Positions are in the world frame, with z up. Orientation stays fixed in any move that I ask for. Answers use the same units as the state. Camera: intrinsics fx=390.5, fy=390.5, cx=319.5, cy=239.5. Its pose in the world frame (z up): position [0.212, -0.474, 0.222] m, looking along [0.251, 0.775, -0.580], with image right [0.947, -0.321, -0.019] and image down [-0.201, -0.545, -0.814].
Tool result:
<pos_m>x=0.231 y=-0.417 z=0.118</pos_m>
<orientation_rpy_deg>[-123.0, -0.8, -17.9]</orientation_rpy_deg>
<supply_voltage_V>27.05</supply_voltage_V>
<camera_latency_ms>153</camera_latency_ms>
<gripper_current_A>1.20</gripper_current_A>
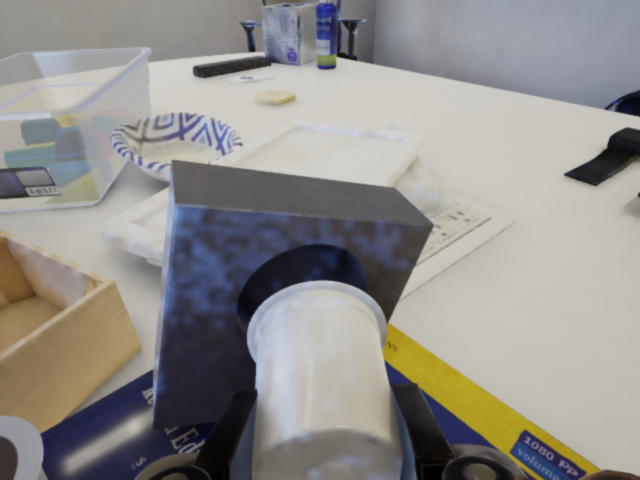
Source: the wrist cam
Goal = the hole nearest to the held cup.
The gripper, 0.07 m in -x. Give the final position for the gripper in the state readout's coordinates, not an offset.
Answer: x=0.161 y=-0.417 z=0.118

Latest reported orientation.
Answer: [-123.0, -0.8, -17.9]
